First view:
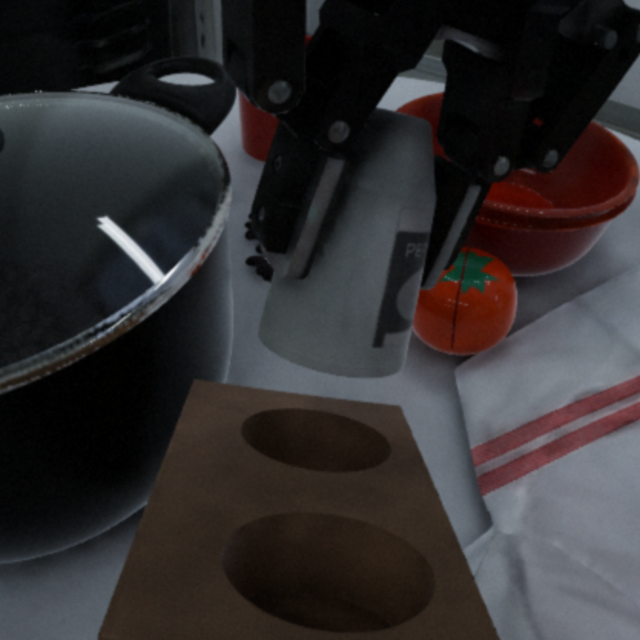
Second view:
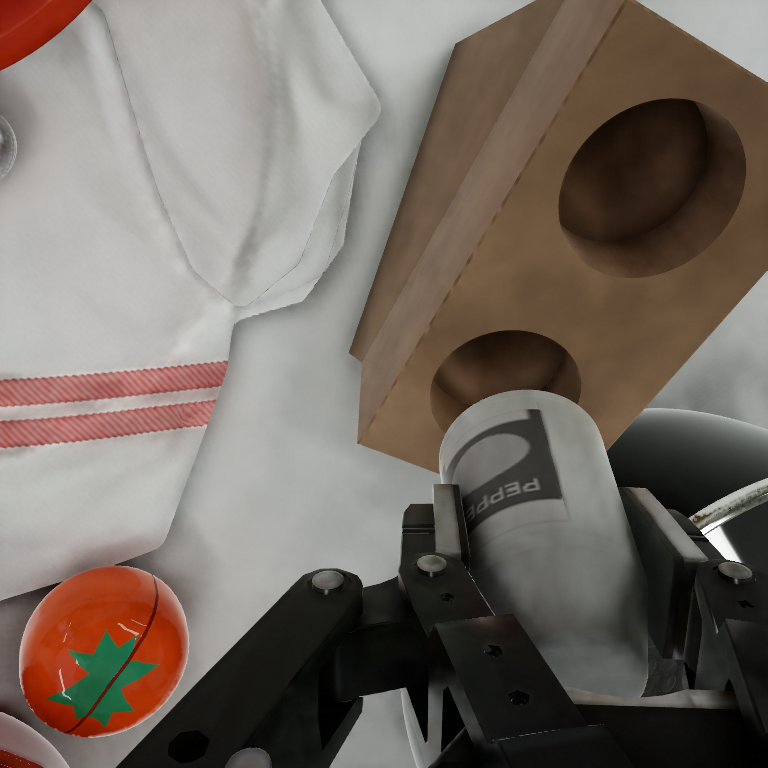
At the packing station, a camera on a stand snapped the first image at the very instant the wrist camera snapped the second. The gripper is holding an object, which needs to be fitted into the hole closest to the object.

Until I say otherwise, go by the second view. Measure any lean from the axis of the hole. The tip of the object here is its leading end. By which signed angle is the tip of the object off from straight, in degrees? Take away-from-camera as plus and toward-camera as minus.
+4.8°
